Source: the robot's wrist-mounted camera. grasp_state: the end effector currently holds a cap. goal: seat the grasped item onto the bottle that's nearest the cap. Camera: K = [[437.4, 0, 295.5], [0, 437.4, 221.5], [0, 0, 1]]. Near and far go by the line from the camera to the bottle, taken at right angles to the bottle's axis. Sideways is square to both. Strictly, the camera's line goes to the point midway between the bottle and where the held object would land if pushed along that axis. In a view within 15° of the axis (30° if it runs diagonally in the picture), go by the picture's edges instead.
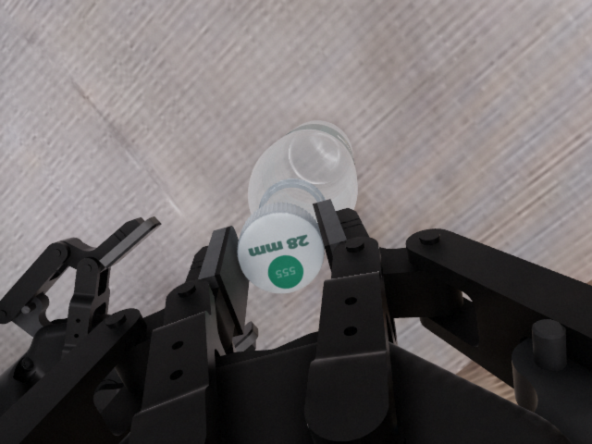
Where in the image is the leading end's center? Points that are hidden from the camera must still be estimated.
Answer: (281, 242)

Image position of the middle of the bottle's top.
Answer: (289, 223)

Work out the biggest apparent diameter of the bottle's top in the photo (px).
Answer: 63 px

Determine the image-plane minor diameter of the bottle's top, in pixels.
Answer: 59 px

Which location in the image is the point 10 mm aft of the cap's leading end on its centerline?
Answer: (280, 250)

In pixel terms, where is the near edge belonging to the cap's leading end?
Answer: (298, 205)

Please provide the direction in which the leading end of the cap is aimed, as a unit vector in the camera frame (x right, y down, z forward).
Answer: [-0.01, -0.24, 0.97]

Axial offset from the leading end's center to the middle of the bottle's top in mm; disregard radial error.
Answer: 20.7 mm

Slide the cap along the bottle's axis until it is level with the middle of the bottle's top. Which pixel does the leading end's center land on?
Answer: (288, 228)

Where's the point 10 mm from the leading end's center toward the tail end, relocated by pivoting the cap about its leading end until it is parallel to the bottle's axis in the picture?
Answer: (277, 250)

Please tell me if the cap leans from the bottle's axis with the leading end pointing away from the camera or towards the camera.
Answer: away

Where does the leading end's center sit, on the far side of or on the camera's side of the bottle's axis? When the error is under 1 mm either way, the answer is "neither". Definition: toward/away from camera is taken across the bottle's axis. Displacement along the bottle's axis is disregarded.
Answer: far side

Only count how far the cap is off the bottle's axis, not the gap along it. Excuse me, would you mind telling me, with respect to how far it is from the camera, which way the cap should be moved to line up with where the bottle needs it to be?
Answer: Nearer the camera

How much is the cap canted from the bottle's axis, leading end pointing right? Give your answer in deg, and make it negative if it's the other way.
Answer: -6
